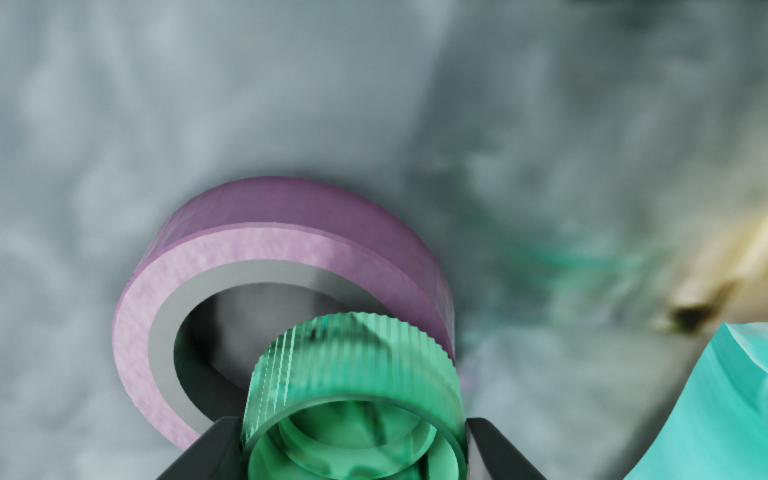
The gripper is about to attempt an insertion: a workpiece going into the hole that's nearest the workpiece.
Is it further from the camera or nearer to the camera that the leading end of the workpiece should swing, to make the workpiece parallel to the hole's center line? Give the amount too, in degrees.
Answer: nearer, 1°
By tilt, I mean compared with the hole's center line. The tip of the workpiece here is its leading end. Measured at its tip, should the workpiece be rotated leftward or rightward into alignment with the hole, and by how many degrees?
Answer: Rightward, 5°
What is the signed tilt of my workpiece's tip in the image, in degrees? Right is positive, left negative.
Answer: -5°
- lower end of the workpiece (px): [355, 390]
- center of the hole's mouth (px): [281, 371]
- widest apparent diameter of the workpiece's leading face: 208 px
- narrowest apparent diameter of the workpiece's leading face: 155 px
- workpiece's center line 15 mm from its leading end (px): [353, 466]
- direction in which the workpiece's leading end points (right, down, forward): [-0.01, -0.53, 0.85]
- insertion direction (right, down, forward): [0.07, -0.54, 0.84]
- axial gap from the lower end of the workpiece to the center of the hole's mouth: 2.8 mm
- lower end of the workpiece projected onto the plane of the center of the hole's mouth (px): [357, 378]
